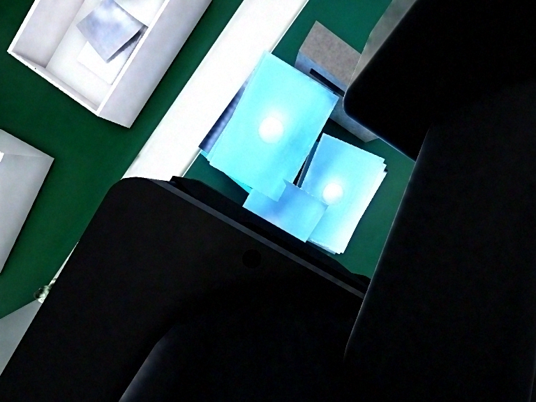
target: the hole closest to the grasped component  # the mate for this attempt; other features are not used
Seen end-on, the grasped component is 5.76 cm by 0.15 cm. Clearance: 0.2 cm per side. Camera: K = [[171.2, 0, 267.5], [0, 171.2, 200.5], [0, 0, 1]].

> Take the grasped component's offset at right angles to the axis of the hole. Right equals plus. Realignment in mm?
-5.7 mm

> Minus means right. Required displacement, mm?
5.7 mm

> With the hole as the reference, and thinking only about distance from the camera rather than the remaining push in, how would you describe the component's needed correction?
Closer to the camera

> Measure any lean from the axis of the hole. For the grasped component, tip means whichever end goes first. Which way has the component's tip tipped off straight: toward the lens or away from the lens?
Toward the lens, by 1.8°.

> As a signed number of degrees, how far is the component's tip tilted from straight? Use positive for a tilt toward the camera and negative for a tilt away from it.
+1.8°
